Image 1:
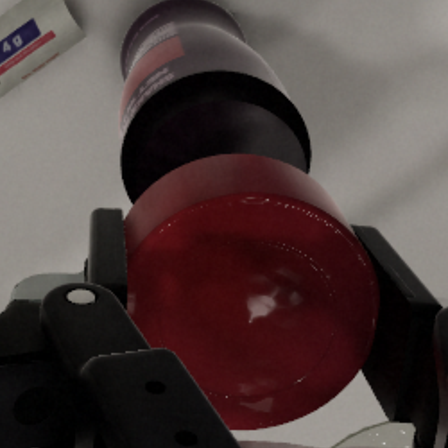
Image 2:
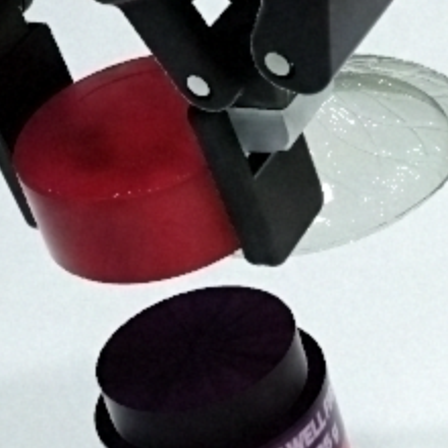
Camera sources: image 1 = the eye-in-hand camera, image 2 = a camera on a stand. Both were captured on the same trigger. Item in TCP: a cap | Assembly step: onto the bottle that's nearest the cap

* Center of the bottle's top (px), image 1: (221, 181)
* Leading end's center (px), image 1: (232, 265)
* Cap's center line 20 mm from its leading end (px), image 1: (247, 319)
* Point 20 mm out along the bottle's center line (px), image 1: (234, 220)
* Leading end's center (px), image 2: (168, 204)
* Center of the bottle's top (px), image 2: (195, 346)
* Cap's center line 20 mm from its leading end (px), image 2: (137, 119)
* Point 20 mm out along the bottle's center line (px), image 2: (168, 267)
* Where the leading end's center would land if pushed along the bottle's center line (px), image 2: (212, 336)
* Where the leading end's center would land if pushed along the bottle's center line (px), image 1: (212, 193)
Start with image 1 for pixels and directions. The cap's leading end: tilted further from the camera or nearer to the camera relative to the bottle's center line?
Further
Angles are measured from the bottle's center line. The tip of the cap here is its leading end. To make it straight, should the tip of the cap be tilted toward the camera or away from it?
The tip should be tilted 3° toward the camera.
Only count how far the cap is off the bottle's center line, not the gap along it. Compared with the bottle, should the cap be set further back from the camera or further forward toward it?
Further forward
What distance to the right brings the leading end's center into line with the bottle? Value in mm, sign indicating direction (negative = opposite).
3.0
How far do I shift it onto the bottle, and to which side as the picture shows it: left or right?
3.0 mm to the right
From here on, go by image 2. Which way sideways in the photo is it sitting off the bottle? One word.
right
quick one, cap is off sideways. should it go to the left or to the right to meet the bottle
to the left
